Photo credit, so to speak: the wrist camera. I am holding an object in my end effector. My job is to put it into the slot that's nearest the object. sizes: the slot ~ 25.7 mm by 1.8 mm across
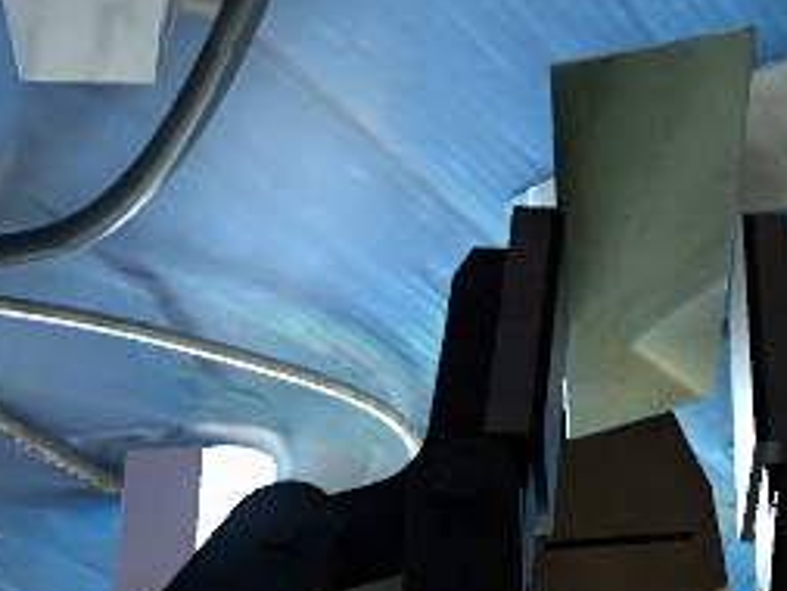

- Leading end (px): (641, 418)
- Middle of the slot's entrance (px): (619, 540)
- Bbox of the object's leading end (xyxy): [568, 397, 712, 440]
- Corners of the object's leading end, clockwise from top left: (568, 435), (710, 397), (712, 402), (570, 440)
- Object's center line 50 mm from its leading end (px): (650, 177)
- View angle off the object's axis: 37.7 deg
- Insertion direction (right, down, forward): [-0.02, 0.66, 0.75]
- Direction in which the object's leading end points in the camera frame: [-0.01, 0.66, 0.75]
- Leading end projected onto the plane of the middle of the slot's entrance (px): (635, 529)
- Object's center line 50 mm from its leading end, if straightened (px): (653, 177)

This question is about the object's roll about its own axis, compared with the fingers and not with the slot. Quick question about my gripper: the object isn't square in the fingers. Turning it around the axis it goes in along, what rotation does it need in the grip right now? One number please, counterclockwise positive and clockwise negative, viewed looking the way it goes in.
-21.0°

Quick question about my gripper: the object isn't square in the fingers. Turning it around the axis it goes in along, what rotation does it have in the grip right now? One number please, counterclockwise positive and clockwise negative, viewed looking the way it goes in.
21.0°

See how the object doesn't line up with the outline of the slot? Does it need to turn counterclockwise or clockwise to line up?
clockwise

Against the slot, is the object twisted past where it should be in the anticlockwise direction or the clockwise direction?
anticlockwise

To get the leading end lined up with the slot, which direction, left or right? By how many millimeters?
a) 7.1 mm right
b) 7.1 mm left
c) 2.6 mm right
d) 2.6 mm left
d

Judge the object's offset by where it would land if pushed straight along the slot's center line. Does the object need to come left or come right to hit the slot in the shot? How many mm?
Left, 2.6 mm

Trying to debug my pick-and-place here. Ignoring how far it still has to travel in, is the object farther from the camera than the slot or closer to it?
Farther

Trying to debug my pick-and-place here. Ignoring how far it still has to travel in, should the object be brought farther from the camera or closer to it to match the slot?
Closer

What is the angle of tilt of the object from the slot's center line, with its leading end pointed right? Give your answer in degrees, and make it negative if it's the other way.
0.4
